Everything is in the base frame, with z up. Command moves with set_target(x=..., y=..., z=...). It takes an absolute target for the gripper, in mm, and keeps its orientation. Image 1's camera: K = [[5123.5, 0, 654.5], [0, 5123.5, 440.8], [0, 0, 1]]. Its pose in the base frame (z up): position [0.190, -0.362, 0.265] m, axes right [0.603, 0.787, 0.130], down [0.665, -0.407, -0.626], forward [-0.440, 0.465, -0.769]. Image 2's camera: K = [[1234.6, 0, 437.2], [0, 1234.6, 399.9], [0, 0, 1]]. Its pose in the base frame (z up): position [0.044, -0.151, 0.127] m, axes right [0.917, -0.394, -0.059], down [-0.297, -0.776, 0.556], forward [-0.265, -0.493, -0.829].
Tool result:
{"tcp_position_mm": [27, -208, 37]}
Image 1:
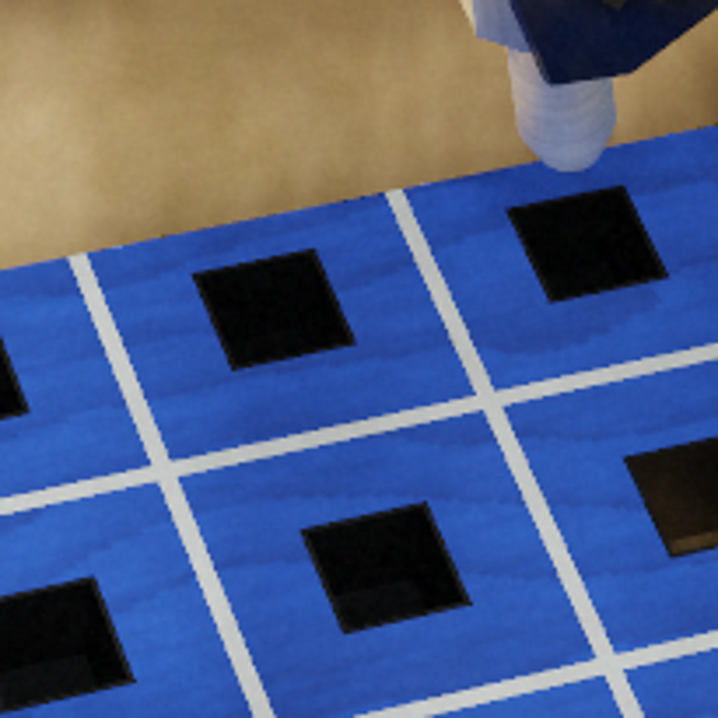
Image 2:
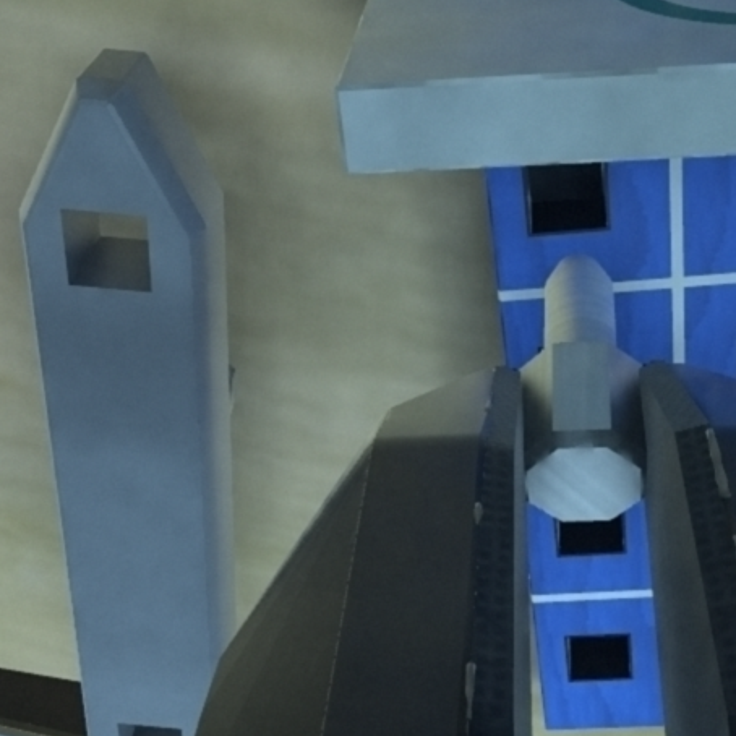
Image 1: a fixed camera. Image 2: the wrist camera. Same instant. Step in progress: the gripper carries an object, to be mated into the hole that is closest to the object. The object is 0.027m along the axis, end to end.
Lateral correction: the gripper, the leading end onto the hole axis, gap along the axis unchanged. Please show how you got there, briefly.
Now at [27, -208, 37]
Move by [0, 3, 0]
x: 27 + 0 = 27
y: -208 + 3 = -205
z: 37 + 0 = 37
Answer: set_target(x=27, y=-205, z=37)
